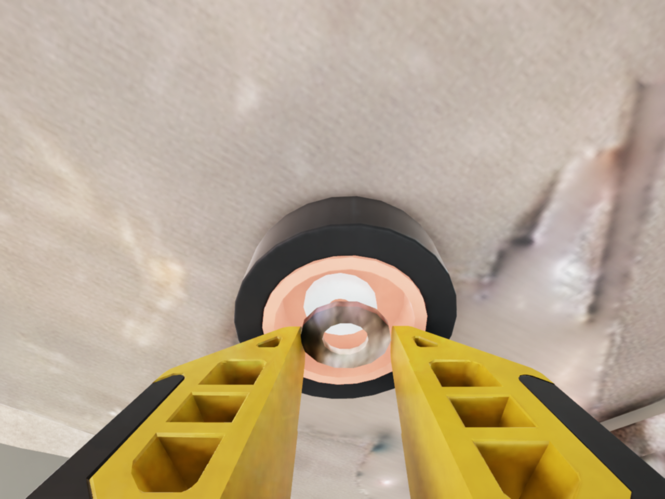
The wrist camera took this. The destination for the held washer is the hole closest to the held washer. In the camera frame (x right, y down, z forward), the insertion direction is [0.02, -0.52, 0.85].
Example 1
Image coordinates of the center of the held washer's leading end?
(345, 334)

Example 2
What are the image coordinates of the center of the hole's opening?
(343, 329)

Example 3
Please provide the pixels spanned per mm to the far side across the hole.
2.4

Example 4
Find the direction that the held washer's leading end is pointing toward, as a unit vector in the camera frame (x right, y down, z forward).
[0.03, -0.54, 0.84]

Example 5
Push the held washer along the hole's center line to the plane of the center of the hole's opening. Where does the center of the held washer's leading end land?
(345, 325)

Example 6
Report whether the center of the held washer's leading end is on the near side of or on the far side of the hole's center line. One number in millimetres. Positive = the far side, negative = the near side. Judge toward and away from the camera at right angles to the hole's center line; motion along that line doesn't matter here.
-1.8

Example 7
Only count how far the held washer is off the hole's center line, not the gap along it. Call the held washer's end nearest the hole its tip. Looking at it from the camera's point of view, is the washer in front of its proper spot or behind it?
front

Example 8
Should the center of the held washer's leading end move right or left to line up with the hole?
left

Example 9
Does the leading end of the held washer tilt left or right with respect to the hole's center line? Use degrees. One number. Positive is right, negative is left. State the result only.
1
